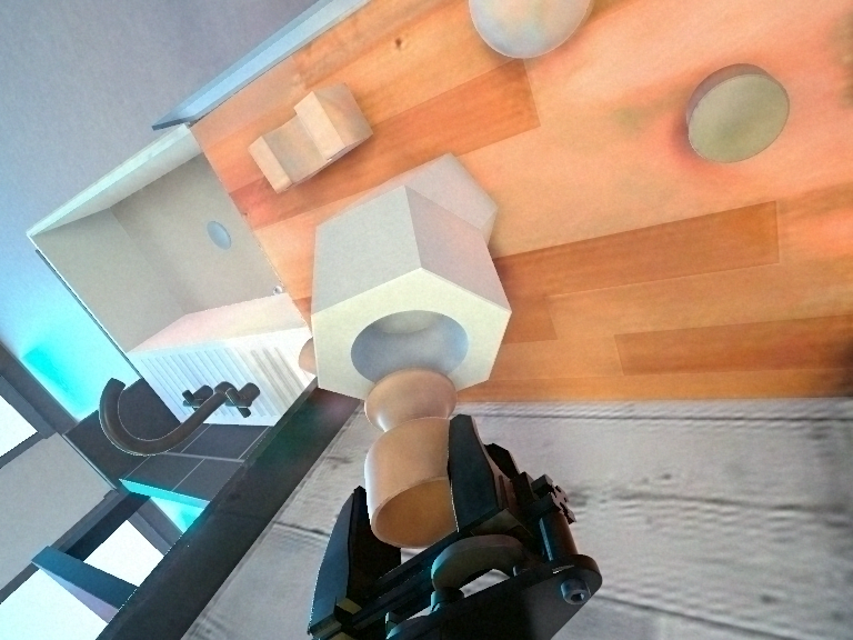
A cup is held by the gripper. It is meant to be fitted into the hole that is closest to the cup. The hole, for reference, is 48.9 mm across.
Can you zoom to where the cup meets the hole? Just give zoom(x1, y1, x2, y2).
zoom(250, 240, 630, 620)
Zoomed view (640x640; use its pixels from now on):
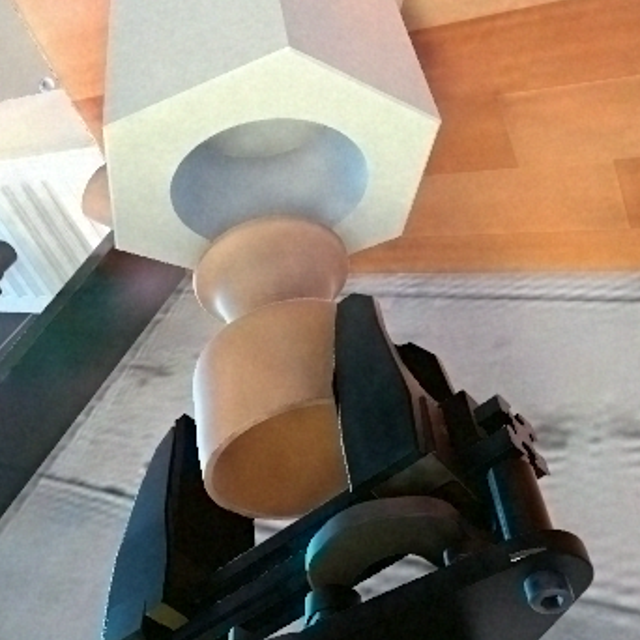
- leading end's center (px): (272, 272)
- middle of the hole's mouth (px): (270, 189)
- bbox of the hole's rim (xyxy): [169, 118, 368, 248]
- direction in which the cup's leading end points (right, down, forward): [-0.18, -0.58, 0.79]
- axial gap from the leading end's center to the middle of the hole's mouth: 3.9 mm
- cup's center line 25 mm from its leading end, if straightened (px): (283, 357)
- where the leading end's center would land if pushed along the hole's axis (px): (270, 260)
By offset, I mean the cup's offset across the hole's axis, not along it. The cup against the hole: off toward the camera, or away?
away
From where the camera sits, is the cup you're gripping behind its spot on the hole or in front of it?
Behind
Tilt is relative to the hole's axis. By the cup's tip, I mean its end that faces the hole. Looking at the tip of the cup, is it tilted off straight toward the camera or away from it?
Away
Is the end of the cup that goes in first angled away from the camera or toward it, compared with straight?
away
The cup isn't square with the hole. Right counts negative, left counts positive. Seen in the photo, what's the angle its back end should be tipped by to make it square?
3.2°
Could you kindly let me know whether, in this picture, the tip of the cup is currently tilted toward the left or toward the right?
The tip is tilted toward the left.
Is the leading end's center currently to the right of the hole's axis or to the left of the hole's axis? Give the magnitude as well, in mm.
2.7 mm left
